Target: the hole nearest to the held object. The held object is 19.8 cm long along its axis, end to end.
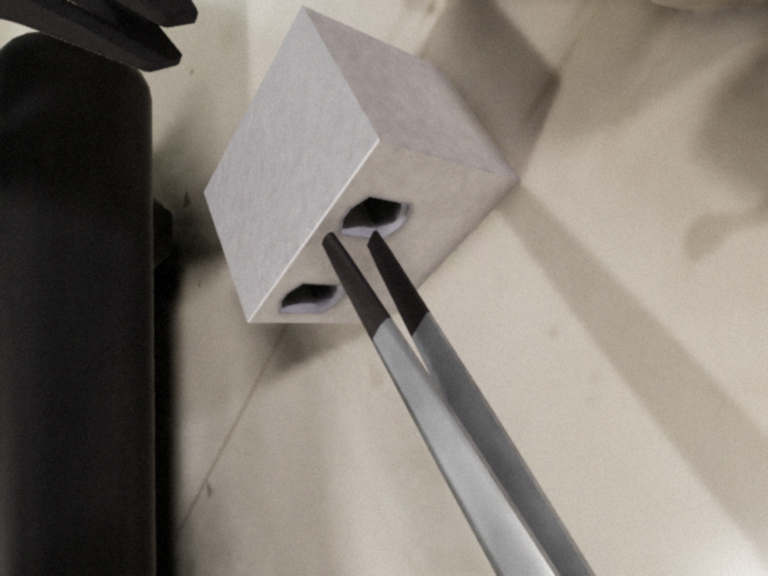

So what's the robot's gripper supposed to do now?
Swing the held object's back end 3° left and 4° to the far side, pivoting on its leading end. Shift the held object 8.2 mm right and 2.8 mm to the far side. Then guide it straight in.

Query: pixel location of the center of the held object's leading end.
[350, 238]

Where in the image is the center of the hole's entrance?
[375, 219]

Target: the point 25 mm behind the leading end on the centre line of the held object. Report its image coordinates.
[392, 311]

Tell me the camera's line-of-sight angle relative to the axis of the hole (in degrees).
55

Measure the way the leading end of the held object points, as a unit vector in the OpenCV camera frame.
[-0.43, -0.73, 0.53]

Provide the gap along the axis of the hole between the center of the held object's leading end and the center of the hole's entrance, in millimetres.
3.9

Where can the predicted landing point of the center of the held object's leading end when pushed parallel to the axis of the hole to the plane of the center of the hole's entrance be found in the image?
[345, 227]
